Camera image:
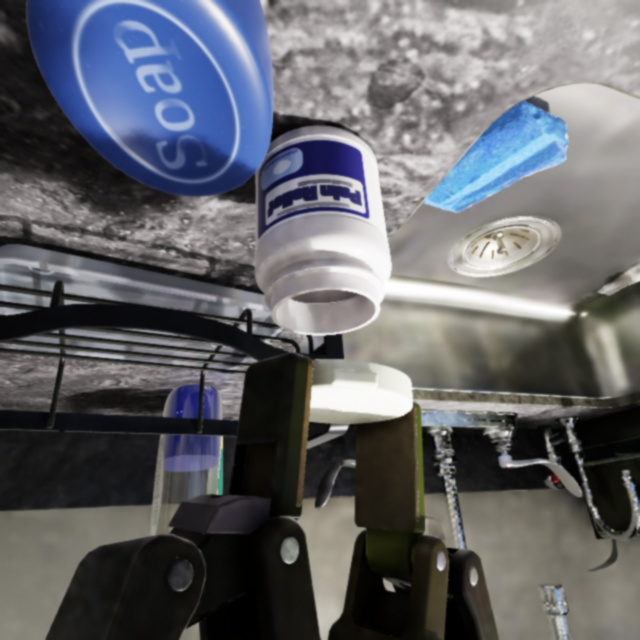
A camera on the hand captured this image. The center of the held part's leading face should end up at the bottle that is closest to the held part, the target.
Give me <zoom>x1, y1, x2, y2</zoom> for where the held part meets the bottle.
<zoom>230, 180, 480, 430</zoom>
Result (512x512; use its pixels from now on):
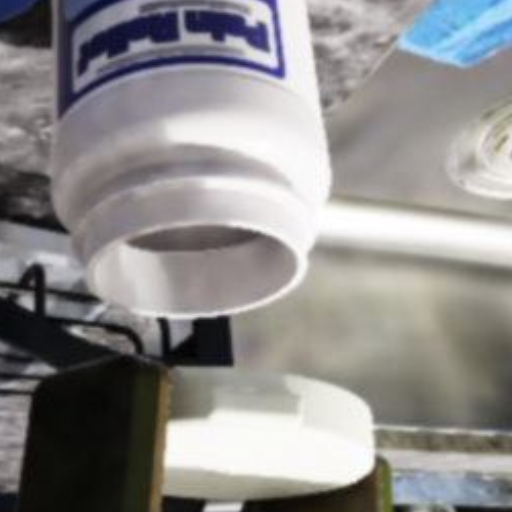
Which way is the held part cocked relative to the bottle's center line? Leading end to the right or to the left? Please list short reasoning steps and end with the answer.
Leading end at (219,416)
10 mm back along its center line: (217,485)
If it were straight, that would be at (224,484)
The difference has a component of 6.7 px to the left
At about 7.14 px/mm, that's 6.7 / 7.14 = 0.9 mm
Its back end leans asin(0.9 / 10) = 5° that way, so its leading end points to the right
=> right
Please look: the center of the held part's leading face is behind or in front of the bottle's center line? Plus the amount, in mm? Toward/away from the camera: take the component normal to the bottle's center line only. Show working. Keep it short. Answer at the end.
Leading end at (219,416), bottle at (196,274)
Gap along the axis ≈ 27.5 mm
Pushed straight on, it lands at (206,247)
Its miss has a component of 26.8 px toward the viewer
Scale that way ≈ 2.73 px/mm
Offset = 26.8 / 2.73 = 9.8 mm
=> in front, 9.8 mm
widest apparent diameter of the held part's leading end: 301 px
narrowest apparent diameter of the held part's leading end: 88 px
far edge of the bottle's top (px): (200,318)
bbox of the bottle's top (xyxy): [84, 220, 308, 318]
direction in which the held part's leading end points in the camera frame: [0.03, -0.91, 0.41]
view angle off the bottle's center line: 65°
